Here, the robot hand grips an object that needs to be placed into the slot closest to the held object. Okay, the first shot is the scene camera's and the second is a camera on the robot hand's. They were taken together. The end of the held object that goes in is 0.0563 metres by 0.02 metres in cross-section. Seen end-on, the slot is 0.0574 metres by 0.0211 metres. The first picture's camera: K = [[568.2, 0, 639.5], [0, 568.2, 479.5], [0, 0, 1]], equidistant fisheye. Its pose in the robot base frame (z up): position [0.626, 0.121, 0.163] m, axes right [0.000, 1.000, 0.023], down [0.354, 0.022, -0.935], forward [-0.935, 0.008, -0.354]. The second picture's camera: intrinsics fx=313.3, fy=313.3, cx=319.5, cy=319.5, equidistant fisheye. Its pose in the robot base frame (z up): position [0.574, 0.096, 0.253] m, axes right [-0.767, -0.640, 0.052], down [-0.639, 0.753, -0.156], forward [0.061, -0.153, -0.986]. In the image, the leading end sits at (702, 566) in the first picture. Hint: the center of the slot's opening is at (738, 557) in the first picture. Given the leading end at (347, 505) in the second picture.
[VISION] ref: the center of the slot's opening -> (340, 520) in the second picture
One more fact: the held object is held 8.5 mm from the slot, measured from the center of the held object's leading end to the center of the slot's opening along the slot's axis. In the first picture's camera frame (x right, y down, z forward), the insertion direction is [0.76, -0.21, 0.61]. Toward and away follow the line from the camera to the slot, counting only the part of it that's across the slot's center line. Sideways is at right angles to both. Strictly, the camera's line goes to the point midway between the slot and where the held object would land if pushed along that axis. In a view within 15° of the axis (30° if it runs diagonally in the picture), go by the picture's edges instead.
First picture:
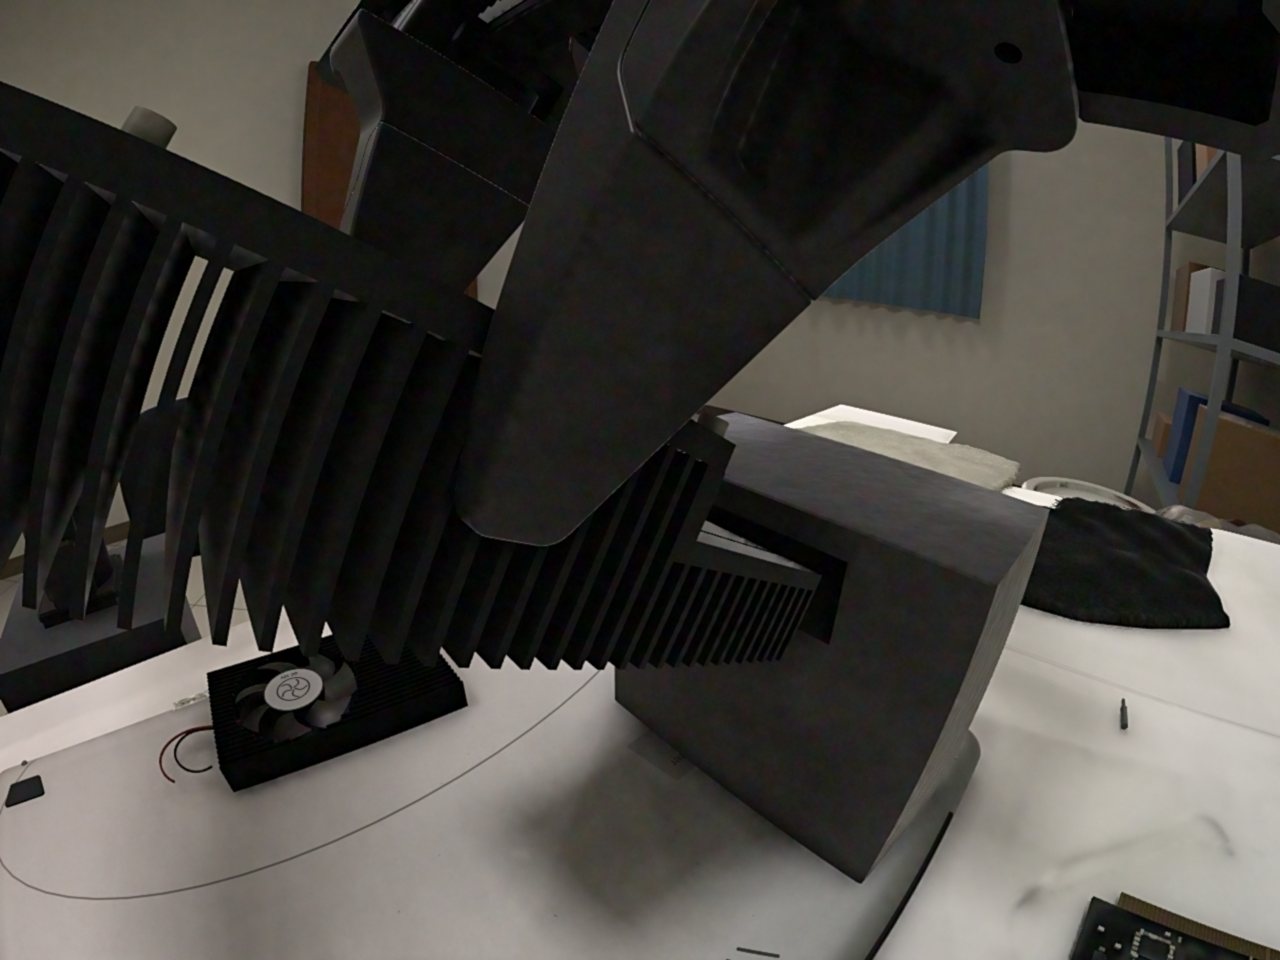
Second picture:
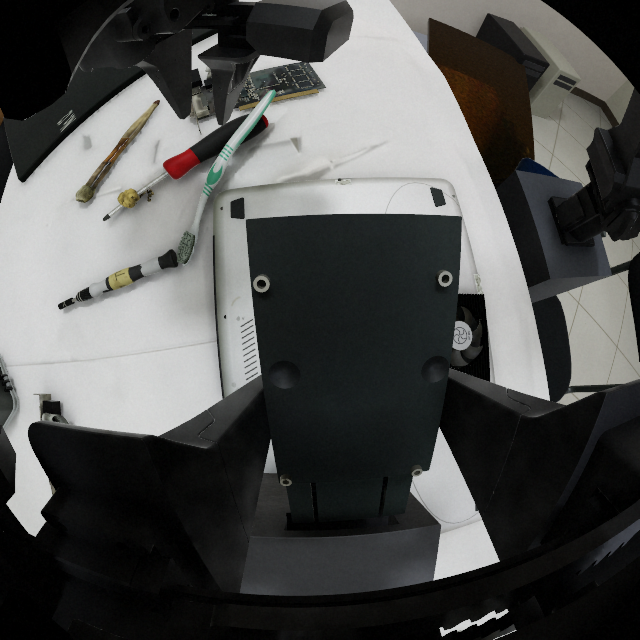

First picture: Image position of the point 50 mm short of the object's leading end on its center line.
(541, 529)

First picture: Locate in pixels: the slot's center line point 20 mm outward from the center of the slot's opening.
(677, 584)

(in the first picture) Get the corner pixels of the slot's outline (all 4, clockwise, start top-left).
(659, 481), (847, 562), (829, 645), (657, 552)

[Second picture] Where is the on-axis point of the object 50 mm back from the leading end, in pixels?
(349, 435)

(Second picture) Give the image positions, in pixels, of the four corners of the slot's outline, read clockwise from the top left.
(286, 512), (389, 507), (399, 523), (284, 530)

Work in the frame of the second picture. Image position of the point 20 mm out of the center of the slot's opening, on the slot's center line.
(341, 486)

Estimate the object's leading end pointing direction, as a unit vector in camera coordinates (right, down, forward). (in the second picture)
[0.04, 0.94, 0.33]

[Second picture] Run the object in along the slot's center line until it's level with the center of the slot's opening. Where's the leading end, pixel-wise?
(347, 518)

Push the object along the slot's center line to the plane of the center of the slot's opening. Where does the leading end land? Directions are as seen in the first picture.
(726, 555)

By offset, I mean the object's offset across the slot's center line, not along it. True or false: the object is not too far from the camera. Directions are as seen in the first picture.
False

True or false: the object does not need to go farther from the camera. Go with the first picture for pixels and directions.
True

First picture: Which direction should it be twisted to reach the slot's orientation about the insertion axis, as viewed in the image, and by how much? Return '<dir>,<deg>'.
counterclockwise,2

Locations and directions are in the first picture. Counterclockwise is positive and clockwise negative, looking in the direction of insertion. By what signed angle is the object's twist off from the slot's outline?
-2°

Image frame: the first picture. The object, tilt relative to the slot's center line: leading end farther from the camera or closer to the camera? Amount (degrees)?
Farther, 22°

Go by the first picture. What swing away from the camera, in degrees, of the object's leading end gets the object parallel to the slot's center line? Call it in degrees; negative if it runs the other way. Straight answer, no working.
-22

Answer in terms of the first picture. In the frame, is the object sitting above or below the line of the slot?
Above

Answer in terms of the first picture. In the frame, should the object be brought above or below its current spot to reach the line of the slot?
Below

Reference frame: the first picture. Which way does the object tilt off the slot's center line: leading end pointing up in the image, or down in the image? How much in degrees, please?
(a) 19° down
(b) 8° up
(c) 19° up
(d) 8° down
a
